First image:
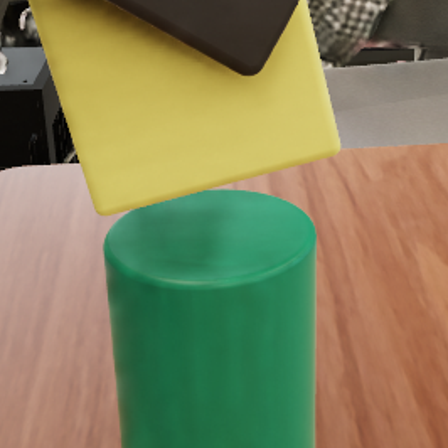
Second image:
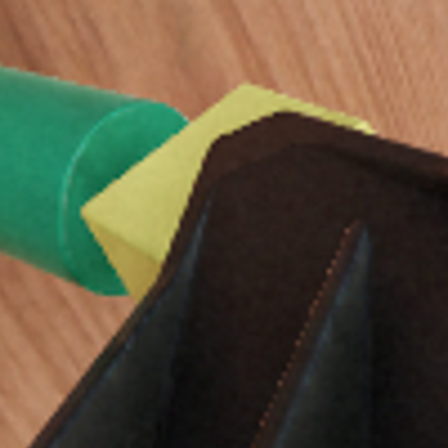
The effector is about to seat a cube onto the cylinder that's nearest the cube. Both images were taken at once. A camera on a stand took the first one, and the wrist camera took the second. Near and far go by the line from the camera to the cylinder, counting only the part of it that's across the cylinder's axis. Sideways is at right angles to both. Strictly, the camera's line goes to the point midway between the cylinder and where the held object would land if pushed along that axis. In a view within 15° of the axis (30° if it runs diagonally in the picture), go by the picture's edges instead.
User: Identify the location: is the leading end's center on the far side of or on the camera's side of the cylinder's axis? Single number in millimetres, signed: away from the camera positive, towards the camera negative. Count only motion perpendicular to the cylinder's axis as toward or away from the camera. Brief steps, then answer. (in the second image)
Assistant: The second image: leading end at [207, 219], cylinder at [139, 199]
The first image: leading end at [222, 159], cylinder at [211, 230]
Let g be the gap along the axis, d the offset away from the second image's camera, and s the offset downward in the second image
s ≈ -0.3 mm
In the second image it looks 10.1 mm out along the axis: 0.71 g + 0.7 d = 10.1
In the first image it looks 9.3 mm out along the axis: 0.89 g - 0.37 d - 0.25 s = 9.3
Solving: g = 11.5 mm, d = 2.8 mm
Answer: 2.8
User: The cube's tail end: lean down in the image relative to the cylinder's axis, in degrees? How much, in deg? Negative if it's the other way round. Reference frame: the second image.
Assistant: 6
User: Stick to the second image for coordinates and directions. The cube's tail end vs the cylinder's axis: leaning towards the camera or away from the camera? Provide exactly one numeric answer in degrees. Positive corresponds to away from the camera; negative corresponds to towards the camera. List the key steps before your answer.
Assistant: Leading end at [207, 219]
10 mm back along its center line: [244, 239]
If it were straight, that would be at [259, 236]
The difference has a component of 11.5 px towards the camera
At about 4.56 px/mm, that's 11.5 / 4.56 = 2.5 mm
Its tail end leans asin(2.5 / 10) = 14° that way, so its leading end points away from the camera
Answer: -14
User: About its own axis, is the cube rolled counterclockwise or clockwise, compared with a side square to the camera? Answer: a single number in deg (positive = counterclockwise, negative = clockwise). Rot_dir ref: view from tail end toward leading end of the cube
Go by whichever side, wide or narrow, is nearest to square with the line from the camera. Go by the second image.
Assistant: -27
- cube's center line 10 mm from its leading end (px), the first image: [201, 87]
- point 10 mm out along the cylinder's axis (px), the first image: [208, 164]
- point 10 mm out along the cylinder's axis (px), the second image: [187, 214]
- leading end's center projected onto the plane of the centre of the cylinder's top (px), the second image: [152, 201]
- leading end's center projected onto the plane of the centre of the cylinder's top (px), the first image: [225, 236]
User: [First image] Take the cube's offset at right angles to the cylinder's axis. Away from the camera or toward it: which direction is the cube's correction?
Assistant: Away from the camera.
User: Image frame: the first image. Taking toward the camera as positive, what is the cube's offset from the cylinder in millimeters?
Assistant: 2.1 mm
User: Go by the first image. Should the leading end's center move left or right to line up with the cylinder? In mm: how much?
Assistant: left, 1.9 mm
